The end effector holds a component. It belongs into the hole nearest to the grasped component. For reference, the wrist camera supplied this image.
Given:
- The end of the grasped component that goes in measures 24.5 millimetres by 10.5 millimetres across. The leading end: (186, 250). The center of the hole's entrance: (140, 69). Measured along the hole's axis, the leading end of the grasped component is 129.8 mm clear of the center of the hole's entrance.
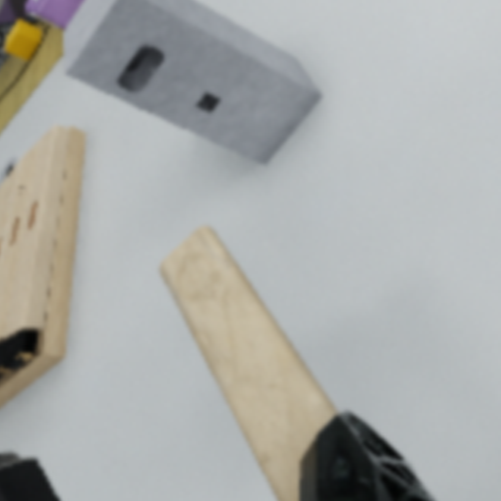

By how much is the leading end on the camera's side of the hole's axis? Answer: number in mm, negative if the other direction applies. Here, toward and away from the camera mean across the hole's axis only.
-0.3

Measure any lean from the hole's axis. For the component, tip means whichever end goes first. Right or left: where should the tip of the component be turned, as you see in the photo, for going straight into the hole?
right

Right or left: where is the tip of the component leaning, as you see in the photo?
left

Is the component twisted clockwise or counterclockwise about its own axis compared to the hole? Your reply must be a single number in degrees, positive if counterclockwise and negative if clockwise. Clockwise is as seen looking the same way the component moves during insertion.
-20

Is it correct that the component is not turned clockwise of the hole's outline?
No

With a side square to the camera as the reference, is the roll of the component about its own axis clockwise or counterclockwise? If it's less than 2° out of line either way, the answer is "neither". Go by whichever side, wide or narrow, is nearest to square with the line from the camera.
counterclockwise

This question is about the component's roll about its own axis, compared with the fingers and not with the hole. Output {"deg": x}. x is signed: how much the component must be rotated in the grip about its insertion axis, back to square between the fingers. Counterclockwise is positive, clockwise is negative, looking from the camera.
{"deg": 20}

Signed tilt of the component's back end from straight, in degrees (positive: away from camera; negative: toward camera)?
-2°

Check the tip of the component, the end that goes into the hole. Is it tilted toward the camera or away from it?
Away from it
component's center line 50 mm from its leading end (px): (251, 358)
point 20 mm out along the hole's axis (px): (145, 89)
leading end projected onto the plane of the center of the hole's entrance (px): (140, 70)
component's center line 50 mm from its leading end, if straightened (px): (219, 377)
